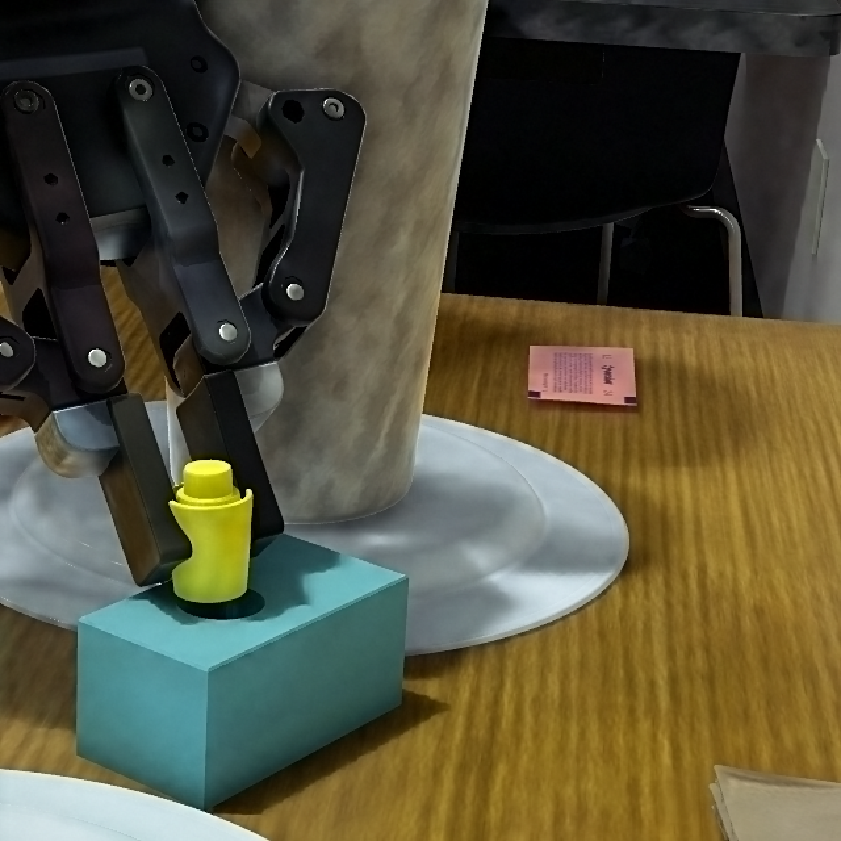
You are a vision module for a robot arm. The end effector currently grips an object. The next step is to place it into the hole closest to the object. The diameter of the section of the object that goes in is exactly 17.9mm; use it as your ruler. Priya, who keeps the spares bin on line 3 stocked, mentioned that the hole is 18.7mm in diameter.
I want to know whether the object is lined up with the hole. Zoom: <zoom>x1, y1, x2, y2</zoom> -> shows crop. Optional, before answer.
<zoom>110, 430, 340, 660</zoom>
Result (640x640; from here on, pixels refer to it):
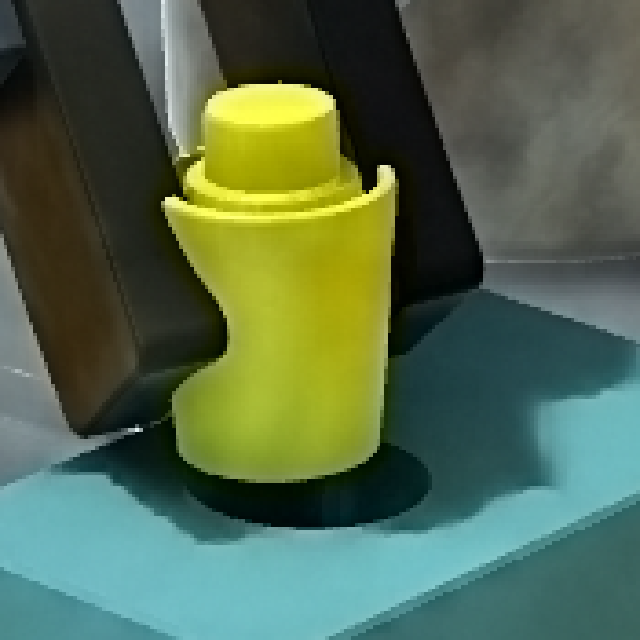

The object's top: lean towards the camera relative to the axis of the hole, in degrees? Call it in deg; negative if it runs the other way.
-2

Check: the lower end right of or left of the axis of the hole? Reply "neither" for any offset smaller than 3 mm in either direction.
neither

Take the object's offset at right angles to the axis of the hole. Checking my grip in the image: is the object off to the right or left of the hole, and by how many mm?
Left, 2.2 mm

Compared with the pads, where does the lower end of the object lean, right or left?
left

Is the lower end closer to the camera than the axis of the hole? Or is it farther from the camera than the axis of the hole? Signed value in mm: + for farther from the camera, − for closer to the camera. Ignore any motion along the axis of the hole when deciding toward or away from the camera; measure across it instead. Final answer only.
-0.4

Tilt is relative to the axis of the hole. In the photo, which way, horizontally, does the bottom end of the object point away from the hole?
Right

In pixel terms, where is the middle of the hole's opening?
(307, 478)

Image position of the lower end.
(278, 445)

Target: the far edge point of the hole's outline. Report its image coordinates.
(308, 429)

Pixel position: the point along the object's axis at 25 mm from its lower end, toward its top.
(270, 131)

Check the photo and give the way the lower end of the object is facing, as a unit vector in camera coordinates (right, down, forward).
[0.00, 0.95, 0.30]

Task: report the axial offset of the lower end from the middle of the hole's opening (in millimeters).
2.8 mm

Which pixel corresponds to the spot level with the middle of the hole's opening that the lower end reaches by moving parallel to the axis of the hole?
(277, 479)

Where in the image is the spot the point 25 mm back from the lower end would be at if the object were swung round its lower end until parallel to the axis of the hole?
(288, 134)
